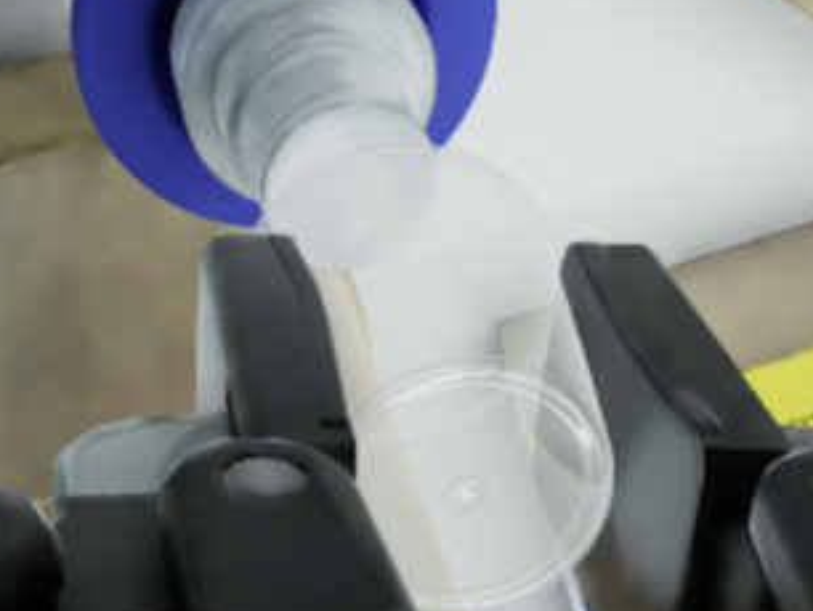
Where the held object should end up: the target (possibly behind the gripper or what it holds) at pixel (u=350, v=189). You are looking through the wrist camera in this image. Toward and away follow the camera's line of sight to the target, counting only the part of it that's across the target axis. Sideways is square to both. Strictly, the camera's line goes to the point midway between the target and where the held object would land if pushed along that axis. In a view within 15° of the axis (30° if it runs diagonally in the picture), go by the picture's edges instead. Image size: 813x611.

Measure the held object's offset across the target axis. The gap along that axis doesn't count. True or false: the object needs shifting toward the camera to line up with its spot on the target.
False
